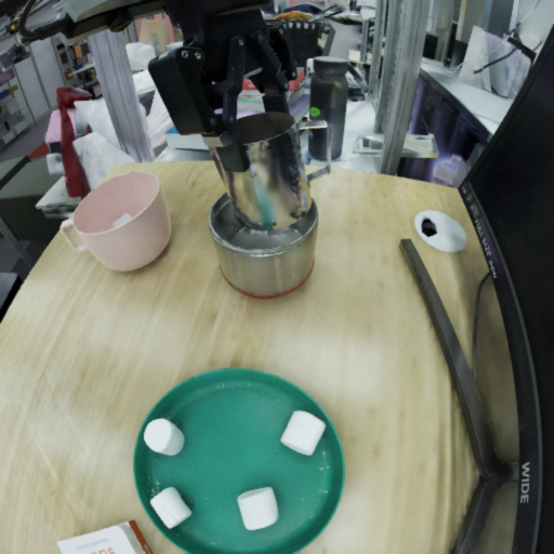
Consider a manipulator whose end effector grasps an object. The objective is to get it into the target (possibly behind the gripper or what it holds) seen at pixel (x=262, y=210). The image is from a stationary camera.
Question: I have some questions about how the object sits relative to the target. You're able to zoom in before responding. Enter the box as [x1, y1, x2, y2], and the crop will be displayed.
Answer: [120, 80, 350, 310]
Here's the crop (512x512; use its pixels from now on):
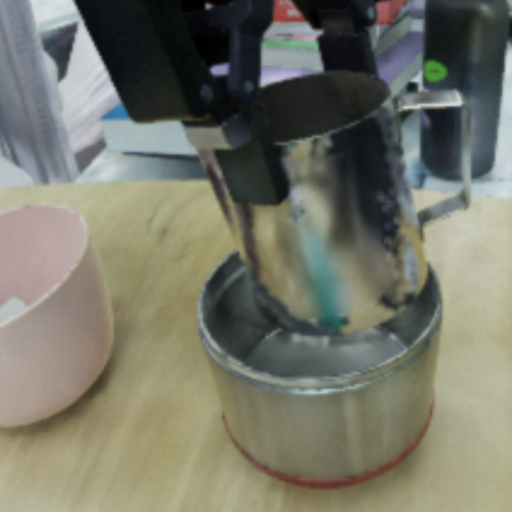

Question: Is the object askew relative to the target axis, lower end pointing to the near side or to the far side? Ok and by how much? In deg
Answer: Near side, 1 deg

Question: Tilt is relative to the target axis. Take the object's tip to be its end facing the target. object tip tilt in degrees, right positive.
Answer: 8

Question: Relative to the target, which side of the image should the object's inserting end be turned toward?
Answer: Left

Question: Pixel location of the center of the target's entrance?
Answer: x=318, y=290

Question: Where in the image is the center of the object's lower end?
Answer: x=339, y=277

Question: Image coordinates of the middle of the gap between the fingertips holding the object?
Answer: x=319, y=166

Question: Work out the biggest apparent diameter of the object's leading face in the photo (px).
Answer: 175 px

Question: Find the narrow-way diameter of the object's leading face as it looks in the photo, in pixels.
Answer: 105 px

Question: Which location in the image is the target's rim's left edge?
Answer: x=201, y=300

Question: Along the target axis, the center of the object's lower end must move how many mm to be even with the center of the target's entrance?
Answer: 7.8 mm

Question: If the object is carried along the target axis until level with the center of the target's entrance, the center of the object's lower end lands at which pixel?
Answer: x=340, y=290

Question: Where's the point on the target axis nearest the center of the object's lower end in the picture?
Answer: x=317, y=277
